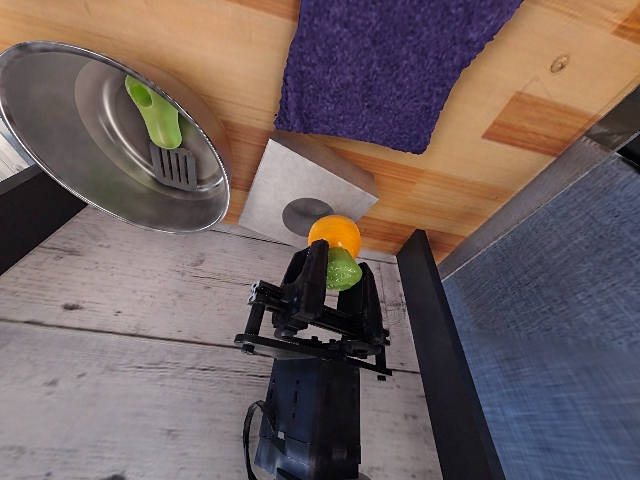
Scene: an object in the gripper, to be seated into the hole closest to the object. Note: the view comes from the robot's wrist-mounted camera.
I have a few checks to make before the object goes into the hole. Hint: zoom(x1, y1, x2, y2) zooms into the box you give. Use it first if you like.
zoom(230, 170, 400, 340)
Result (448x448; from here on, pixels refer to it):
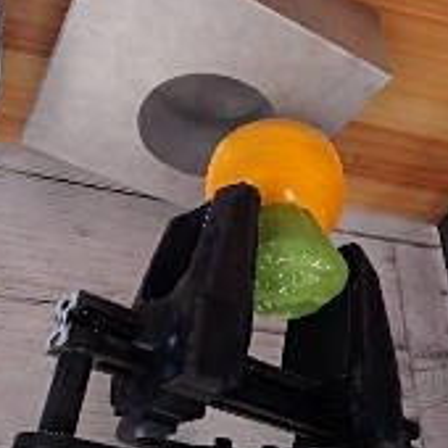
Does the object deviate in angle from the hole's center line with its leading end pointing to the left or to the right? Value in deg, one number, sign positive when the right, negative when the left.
-4
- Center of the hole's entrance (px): (207, 129)
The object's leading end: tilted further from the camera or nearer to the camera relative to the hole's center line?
Further
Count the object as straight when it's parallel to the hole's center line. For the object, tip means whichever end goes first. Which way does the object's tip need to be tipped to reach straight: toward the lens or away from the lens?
Toward the lens, by 5°.
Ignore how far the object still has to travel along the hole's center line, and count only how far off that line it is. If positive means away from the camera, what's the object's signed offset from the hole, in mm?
+3.0 mm
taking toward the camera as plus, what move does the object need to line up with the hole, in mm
+3.0 mm
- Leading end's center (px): (272, 163)
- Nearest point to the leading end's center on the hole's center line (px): (204, 151)
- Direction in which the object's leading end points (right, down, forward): [-0.03, -0.68, 0.73]
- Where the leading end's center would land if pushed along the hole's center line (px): (272, 142)
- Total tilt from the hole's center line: 7°
